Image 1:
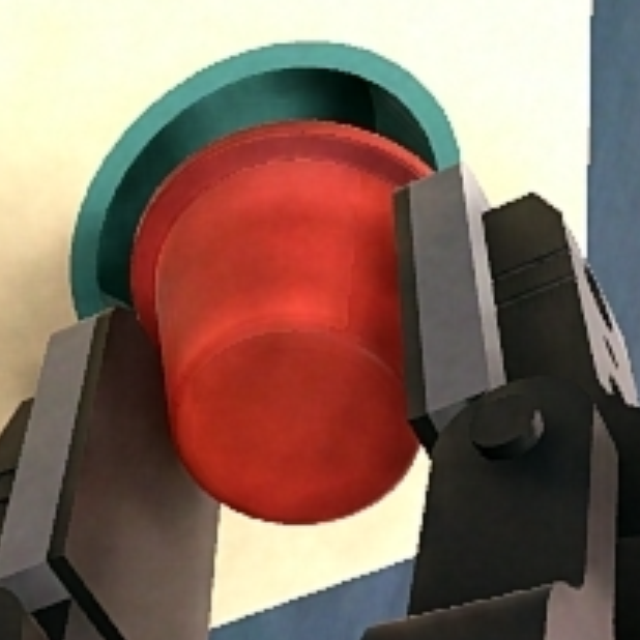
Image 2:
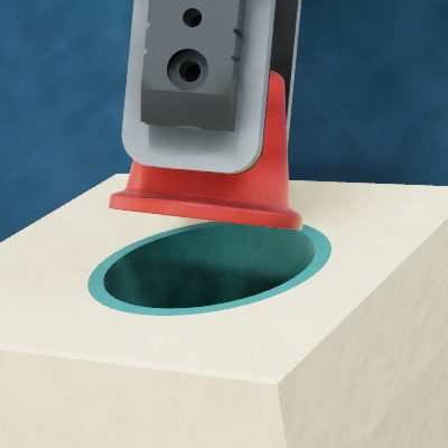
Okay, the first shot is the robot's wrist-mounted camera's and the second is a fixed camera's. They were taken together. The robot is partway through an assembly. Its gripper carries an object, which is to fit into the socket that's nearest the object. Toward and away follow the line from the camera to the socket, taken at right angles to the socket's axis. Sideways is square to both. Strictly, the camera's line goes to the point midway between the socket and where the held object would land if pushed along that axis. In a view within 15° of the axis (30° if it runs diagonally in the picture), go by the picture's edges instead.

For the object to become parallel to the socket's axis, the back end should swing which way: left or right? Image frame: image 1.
Right

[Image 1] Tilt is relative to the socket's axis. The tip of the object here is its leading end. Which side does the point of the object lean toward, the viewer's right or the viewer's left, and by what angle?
The viewer's right, 20°

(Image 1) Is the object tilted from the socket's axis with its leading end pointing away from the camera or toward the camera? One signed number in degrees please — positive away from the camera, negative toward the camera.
14

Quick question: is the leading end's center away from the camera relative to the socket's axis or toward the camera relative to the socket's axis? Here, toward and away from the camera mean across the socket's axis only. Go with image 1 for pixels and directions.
Toward
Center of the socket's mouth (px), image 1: [274, 236]
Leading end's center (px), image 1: [304, 272]
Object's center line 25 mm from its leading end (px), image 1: [297, 424]
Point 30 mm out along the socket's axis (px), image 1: [402, 398]
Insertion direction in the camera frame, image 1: [-0.40, -0.47, 0.79]
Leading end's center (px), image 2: [205, 219]
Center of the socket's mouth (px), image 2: [209, 263]
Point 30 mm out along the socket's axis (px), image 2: [181, 99]
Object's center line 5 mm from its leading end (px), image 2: [208, 190]
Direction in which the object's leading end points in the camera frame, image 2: [-0.11, 0.99, -0.01]
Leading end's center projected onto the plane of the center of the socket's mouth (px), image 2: [212, 263]
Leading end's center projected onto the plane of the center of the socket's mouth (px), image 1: [272, 231]

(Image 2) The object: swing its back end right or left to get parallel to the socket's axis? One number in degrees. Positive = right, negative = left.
-16

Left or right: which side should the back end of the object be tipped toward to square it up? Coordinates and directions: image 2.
Left
